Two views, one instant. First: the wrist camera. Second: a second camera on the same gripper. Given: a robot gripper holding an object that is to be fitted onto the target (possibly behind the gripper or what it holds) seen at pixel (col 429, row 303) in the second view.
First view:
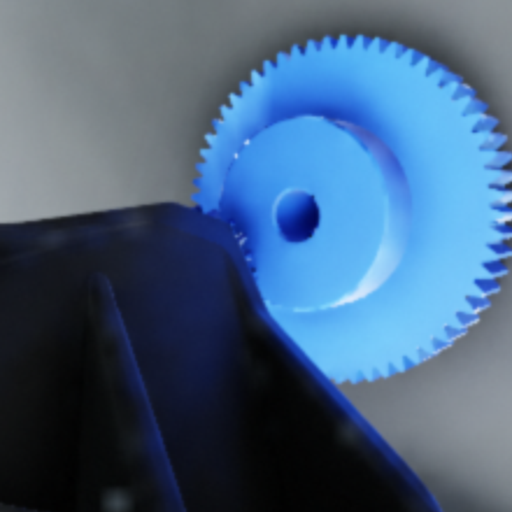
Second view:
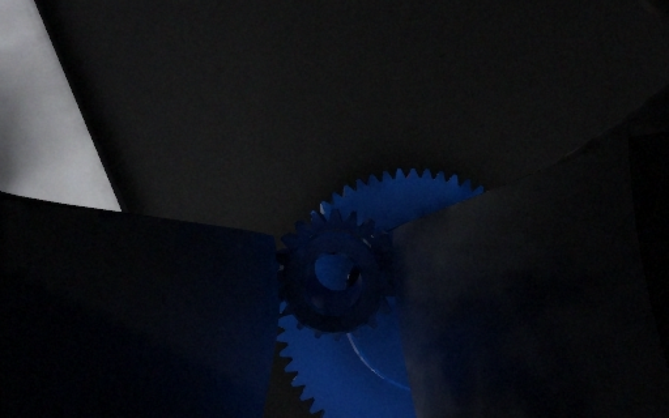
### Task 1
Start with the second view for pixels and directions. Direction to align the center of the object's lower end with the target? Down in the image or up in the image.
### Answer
Down
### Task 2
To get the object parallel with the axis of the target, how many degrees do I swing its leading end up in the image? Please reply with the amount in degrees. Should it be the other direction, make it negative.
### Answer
-15
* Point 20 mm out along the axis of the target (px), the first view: [227, 218]
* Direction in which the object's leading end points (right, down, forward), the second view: [0.04, 0.00, 1.00]
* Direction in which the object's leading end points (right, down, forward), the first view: [0.47, -0.32, 0.82]
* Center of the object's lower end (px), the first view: [202, 264]
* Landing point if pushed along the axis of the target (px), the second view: [336, 270]
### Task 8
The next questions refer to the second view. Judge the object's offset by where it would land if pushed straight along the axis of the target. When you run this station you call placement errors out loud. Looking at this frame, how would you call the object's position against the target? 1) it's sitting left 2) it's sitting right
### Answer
1
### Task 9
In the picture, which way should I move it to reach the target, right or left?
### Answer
right
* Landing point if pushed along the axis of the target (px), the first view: [216, 263]
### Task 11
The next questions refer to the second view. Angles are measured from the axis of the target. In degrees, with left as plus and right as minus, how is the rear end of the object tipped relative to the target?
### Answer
+4°
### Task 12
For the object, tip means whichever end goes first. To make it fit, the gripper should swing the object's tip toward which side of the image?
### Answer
Left
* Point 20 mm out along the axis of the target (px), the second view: [456, 295]
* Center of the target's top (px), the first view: [295, 215]
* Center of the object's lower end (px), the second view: [337, 267]
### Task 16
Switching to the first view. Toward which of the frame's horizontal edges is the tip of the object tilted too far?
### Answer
Toward the top edge
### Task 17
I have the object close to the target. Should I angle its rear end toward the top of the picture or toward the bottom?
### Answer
Top
